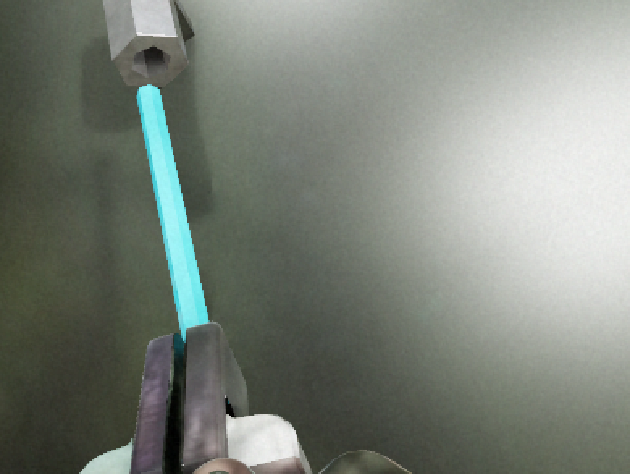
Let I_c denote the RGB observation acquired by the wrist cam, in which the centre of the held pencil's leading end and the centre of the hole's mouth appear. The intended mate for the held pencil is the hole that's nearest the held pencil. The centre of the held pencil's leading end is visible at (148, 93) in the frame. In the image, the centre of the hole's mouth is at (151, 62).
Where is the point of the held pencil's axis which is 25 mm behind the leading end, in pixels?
(159, 156)
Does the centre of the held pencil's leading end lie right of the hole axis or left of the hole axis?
Left
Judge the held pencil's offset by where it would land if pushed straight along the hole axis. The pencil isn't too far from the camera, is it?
No, it isn't.
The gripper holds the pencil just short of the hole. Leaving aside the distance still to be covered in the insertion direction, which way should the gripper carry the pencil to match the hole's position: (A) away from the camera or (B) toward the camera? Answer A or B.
A
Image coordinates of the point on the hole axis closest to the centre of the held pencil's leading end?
(158, 102)
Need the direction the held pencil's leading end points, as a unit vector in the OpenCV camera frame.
[-0.19, -0.83, 0.53]
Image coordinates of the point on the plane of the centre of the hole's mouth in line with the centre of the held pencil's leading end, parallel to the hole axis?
(140, 53)
